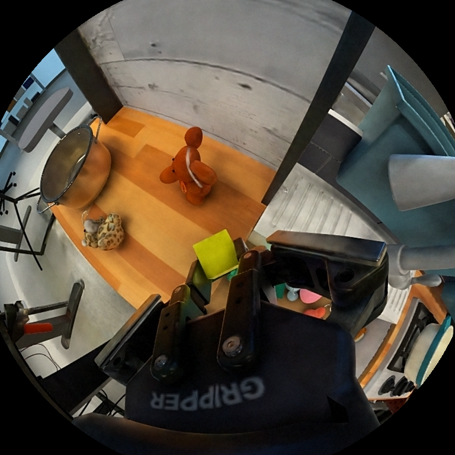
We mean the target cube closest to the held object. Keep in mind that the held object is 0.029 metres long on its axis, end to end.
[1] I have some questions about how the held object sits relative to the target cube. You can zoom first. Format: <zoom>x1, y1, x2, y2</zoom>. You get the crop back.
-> <zoom>190, 220, 290, 320</zoom>
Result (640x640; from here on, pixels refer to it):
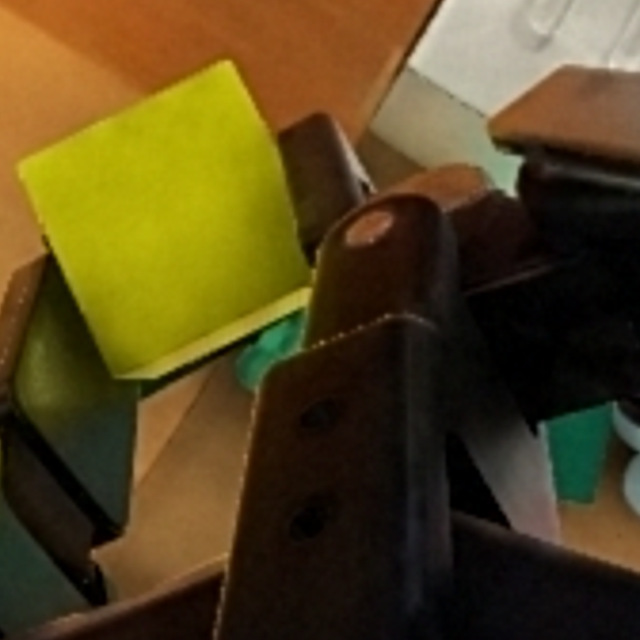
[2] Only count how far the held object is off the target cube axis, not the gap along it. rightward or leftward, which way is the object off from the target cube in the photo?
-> rightward
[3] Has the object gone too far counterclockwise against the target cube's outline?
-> No
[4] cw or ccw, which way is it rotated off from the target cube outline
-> cw
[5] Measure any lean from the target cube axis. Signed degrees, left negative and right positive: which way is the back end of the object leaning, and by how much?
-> -4°
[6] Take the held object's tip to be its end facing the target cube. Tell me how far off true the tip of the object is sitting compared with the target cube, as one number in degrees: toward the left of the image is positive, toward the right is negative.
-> -4°
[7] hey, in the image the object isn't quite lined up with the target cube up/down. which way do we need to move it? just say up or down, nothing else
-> down
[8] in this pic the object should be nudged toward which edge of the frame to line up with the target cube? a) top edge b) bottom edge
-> b
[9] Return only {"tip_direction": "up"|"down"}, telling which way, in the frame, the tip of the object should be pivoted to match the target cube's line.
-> {"tip_direction": "up"}
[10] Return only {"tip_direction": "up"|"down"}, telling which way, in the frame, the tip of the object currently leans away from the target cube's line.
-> {"tip_direction": "down"}
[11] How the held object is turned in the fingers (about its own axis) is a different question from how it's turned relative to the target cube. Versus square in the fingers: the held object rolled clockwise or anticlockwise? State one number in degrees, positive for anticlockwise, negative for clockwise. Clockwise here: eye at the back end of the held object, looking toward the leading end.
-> 0
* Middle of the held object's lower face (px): (199, 245)
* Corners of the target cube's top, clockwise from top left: (38, 236), (206, 140), (306, 309), (135, 405)
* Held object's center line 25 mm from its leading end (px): (176, 221)
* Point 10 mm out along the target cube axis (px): (165, 275)
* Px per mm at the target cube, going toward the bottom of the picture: 6.7
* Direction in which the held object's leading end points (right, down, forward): [0.08, 0.29, 0.95]
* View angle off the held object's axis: 9°
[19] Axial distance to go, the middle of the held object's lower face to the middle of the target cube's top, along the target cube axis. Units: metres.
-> Can't tell exactly when looking along the axis: probably 0.0010 to 0.0190 m. A side view would help.
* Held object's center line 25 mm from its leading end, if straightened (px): (189, 246)
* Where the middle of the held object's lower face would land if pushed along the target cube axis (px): (201, 245)
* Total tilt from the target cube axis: 8°
